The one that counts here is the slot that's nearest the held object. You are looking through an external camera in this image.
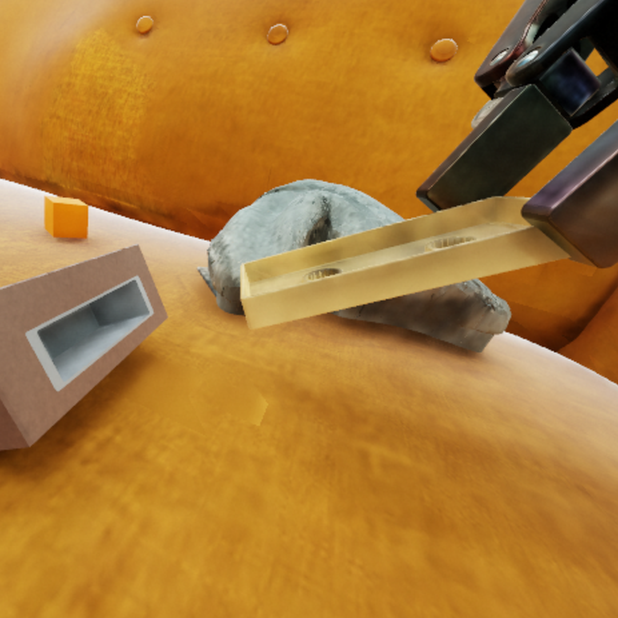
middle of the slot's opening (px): (106, 320)
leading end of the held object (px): (244, 291)
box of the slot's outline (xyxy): [36, 279, 150, 382]
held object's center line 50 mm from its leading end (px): (406, 251)
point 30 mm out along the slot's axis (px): (203, 292)
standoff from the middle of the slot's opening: 33 mm
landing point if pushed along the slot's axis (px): (160, 314)

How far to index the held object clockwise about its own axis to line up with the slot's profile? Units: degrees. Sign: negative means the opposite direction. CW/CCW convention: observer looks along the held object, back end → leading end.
4

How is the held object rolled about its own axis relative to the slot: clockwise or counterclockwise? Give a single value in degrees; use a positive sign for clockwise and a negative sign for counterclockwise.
-4

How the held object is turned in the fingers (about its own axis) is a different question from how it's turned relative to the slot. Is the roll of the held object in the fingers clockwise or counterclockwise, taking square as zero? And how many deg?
clockwise, 3°

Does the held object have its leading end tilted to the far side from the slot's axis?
no

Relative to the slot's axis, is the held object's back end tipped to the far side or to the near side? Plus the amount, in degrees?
far side, 10°

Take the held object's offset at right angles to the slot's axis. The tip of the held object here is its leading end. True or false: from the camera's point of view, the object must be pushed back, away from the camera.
False

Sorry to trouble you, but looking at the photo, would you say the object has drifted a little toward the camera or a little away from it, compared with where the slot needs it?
away
